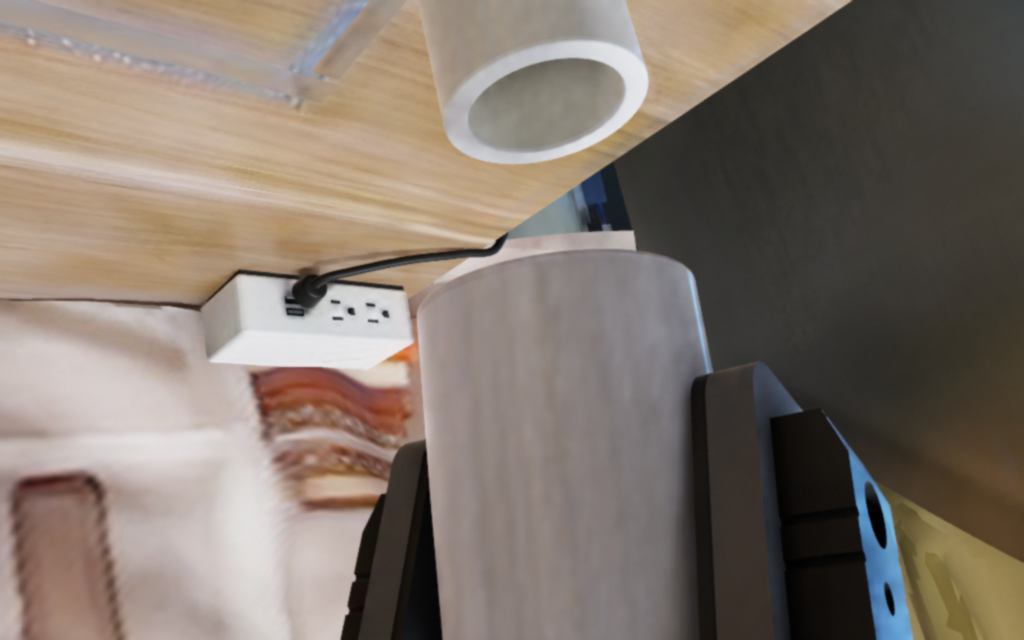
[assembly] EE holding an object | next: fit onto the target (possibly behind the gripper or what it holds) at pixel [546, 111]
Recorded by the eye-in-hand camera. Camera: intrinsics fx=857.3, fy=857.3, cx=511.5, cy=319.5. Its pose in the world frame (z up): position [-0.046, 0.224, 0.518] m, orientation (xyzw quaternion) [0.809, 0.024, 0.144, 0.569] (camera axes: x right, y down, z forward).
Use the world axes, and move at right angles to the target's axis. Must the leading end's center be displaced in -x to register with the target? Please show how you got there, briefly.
Move right ≈ 4.8 mm, along [0.94, 0.35, 0.00]
Move away from the camera ≈ -1.9 mm, along [0.35, -0.94, 0.00]
x: 4.8 × 0.94 + -1.9 × 0.35 = 3.8 mm
Answer: no

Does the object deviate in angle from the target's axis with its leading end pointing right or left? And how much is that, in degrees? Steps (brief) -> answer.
Leading end at (555, 301)
30 mm back along its center line: (588, 554)
If it were straight, that would be at (614, 549)
The difference has a component of 26.4 px left
At about 8.97 px/mm, that's 26.4 / 8.97 = 2.9 mm
Its back end leans asin(2.9 / 30) = 6° that way, so its leading end points right
Answer: right, 6°

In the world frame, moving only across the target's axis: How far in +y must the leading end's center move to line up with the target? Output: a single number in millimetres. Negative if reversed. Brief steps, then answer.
Move right ≈ 4.8 mm, along [0.94, 0.35, 0.00]
Move away from the camera ≈ -1.9 mm, along [0.35, -0.94, 0.00]
y: 4.8 × 0.35 + -1.9 × -0.94 = 3.5 mm
Answer: 3.5

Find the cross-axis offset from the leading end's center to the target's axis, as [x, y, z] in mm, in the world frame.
[3.8, 3.5, 0.0]

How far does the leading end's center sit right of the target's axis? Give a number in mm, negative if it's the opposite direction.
-4.8

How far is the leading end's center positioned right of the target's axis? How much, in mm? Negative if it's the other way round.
-4.8

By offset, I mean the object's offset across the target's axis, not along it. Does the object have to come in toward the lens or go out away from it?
in
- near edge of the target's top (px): (534, 49)
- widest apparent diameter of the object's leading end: 280 px
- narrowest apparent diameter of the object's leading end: 89 px
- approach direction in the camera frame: [-0.21, -0.93, 0.31]
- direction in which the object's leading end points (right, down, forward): [-0.11, -0.95, 0.30]
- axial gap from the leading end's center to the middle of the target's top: 24.7 mm
